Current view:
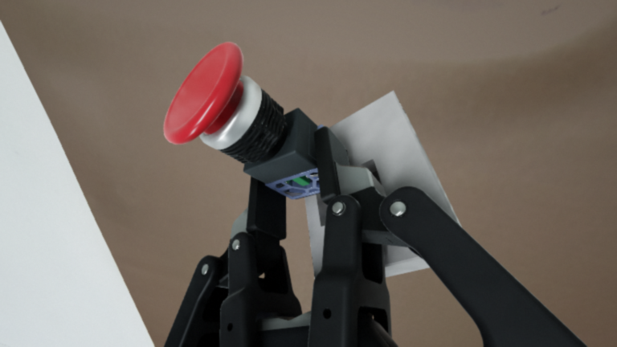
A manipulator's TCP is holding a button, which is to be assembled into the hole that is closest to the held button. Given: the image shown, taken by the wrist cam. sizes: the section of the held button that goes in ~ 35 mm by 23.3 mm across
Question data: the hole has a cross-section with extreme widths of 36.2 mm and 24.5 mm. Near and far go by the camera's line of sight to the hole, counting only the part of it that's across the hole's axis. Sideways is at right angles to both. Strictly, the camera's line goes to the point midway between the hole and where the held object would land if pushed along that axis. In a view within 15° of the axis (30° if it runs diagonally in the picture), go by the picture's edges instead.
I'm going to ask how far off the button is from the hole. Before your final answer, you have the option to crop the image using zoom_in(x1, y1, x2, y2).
zoom_in(110, 0, 450, 340)
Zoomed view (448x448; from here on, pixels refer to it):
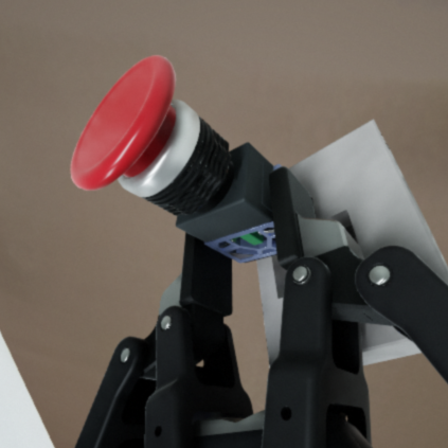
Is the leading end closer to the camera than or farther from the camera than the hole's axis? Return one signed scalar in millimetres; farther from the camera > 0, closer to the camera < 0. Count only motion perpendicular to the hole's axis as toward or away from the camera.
20
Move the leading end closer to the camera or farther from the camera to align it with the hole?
closer
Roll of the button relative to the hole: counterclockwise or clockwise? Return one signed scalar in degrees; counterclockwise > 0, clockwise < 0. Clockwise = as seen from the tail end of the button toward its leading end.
-10.0
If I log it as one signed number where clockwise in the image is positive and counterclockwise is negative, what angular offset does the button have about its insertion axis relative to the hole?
10.0°
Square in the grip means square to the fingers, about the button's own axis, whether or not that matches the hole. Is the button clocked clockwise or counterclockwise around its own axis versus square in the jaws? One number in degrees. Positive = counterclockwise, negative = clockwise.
-8.8
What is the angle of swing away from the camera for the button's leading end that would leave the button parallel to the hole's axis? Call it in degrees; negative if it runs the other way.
0.3
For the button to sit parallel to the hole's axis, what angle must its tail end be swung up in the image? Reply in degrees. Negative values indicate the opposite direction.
-0.3
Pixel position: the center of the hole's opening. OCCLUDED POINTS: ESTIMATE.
x=312, y=254
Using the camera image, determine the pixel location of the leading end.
x=278, y=232
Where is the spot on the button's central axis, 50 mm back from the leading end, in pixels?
x=190, y=170
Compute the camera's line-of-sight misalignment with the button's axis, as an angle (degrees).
42.2°
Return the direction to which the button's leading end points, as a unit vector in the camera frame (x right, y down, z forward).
[0.59, 0.39, 0.71]
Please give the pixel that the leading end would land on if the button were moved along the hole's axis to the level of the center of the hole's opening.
x=279, y=233
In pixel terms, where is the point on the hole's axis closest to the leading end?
x=310, y=253
